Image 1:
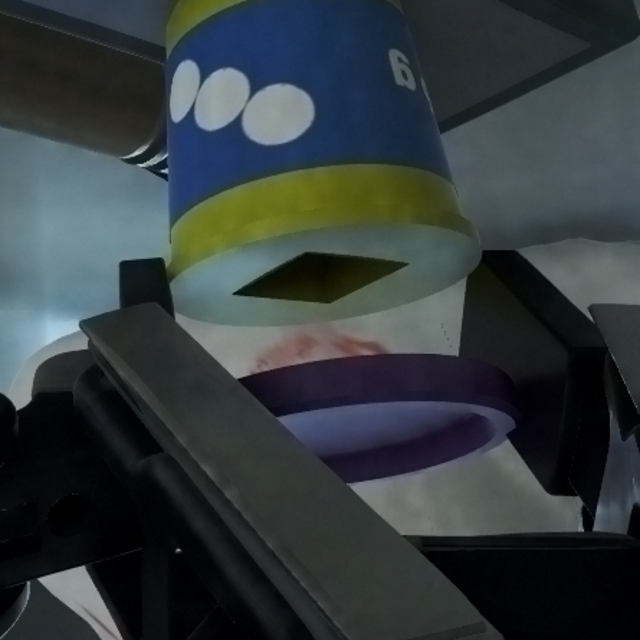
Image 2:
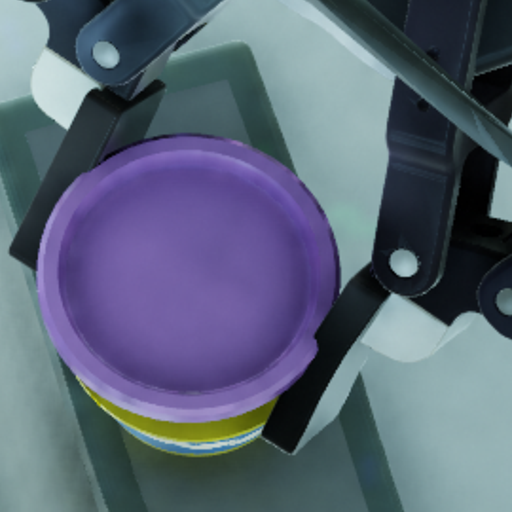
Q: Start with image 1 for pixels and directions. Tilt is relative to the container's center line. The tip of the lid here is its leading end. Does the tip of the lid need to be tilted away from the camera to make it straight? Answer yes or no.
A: no
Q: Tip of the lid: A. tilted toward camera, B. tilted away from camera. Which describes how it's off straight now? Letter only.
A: B
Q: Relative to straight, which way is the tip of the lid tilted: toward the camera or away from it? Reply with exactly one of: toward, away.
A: away
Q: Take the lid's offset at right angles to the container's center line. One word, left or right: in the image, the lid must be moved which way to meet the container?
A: right
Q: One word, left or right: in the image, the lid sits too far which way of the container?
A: left
